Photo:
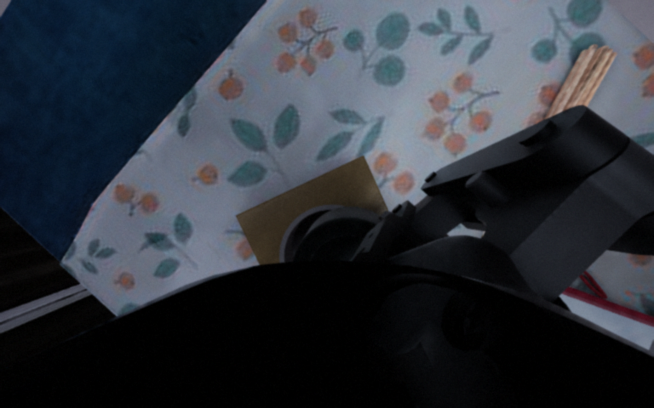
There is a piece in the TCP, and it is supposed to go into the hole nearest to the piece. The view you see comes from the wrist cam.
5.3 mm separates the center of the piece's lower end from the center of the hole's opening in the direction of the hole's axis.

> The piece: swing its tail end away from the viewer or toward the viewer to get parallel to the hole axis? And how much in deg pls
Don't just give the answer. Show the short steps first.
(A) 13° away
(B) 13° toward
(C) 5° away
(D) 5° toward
Leading end at (350, 255)
10 mm back along its center line: (350, 259)
If it were straight, that would be at (351, 260)
The difference has a component of 1.1 px toward the viewer
At about 1.34 px/mm, that's 1.1 / 1.34 = 0.8 mm
Its tail end leans asin(0.8 / 10) = 5° that way, so its leading end points away from the viewer
So: C
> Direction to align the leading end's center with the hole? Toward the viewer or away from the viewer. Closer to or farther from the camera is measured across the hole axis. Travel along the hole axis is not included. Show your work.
Leading end at (350, 255), hole at (331, 257)
Gap along the axis ≈ 5.3 mm
Pushed straight in, it lands at (350, 253)
Its miss has a component of 3.5 px toward the viewer
Scale that way ≈ 1.21 px/mm
Offset = 3.5 / 1.21 = 2.9 mm
So: Away
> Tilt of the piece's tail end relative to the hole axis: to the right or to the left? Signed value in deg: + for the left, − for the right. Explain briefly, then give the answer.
Leading end at (350, 255)
10 mm back along its center line: (350, 259)
If it were straight, that would be at (351, 260)
The difference has a component of 1.1 px to the left
At about 1.38 px/mm, that's 1.1 / 1.38 = 0.8 mm
Its tail end leans asin(0.8 / 10) = 5° that way, so its leading end points to the right
So: 5
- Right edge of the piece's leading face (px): (402, 255)
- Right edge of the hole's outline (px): (381, 256)
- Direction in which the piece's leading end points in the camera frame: [0.14, 0.01, 0.99]
